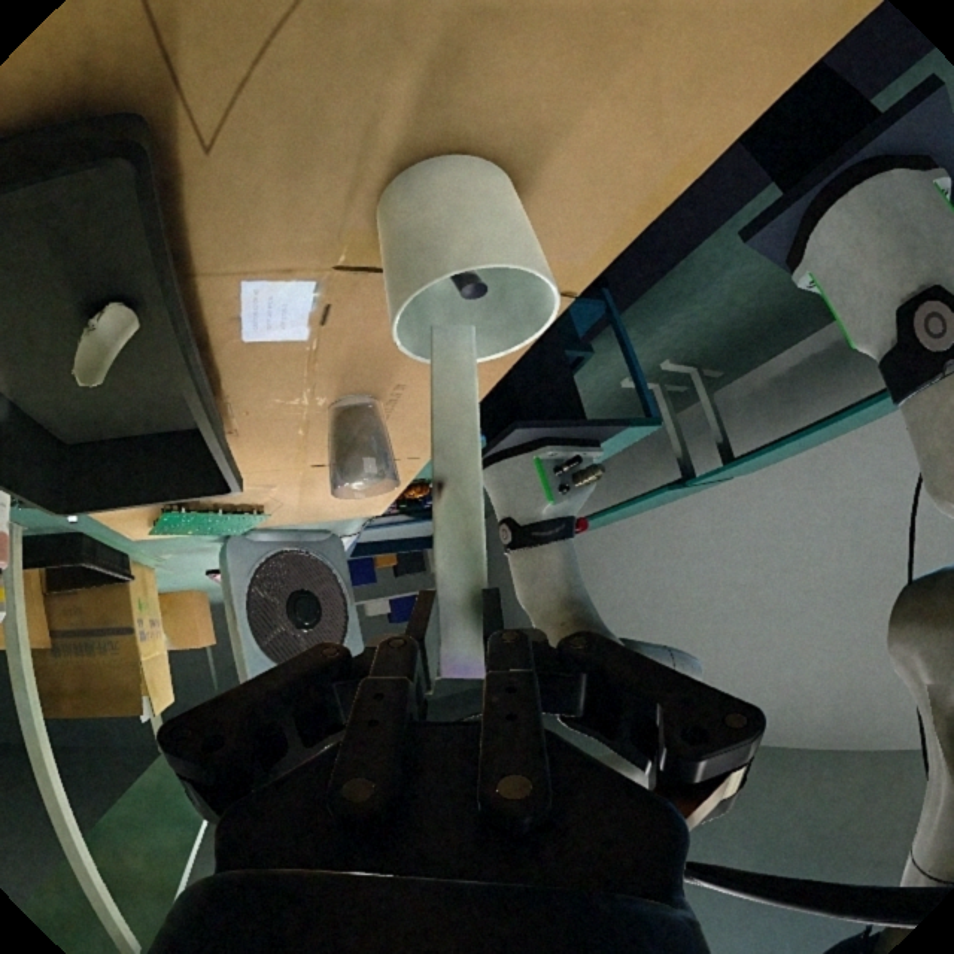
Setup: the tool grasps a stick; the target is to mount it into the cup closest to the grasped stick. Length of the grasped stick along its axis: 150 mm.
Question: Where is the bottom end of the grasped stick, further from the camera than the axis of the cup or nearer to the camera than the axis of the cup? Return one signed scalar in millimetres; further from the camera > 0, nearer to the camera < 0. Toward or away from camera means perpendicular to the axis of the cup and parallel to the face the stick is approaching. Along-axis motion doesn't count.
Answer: -10
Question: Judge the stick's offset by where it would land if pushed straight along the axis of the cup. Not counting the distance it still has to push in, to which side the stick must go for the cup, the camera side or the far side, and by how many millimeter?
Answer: To the far side, 10 mm.
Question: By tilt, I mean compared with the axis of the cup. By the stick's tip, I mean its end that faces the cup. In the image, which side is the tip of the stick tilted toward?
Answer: Right
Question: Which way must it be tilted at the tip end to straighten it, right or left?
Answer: left
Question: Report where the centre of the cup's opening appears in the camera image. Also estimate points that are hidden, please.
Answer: (477, 322)
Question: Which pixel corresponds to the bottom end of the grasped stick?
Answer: (452, 326)
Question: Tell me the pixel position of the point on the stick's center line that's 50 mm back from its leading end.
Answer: (454, 428)
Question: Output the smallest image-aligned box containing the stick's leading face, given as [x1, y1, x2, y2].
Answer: [430, 323, 474, 330]
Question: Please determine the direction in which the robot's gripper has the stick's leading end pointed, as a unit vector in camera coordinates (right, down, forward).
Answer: [-0.04, -0.97, 0.24]
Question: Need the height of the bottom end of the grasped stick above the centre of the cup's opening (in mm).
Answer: 5 mm
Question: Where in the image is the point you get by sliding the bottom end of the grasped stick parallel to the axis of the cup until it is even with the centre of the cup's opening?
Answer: (450, 317)
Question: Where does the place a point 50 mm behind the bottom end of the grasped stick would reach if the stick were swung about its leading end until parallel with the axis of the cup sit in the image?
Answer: (475, 425)
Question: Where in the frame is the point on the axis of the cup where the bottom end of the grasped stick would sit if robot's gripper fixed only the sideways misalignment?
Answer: (480, 331)
